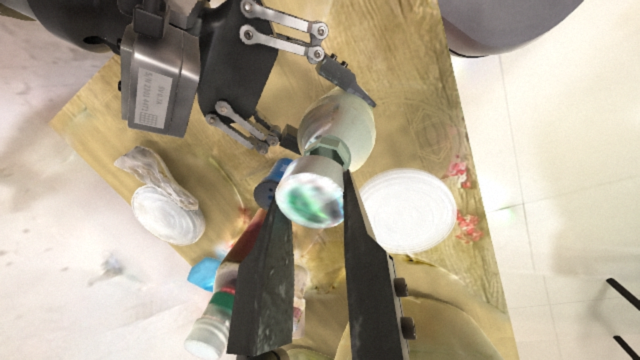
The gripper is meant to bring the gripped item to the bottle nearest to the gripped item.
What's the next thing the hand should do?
Tilt the gripped item's tail end 4° to the left and 9° nearer to the camera, pivoting on its leading end. Then slide it straight on.
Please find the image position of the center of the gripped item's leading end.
(317, 183)
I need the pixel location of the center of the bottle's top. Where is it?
(323, 165)
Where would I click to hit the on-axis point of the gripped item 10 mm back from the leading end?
(313, 198)
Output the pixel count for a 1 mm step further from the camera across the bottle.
1.7
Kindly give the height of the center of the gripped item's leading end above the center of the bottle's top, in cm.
1.9
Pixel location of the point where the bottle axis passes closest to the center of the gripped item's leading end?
(317, 183)
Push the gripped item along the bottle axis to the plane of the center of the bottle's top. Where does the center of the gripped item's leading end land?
(324, 165)
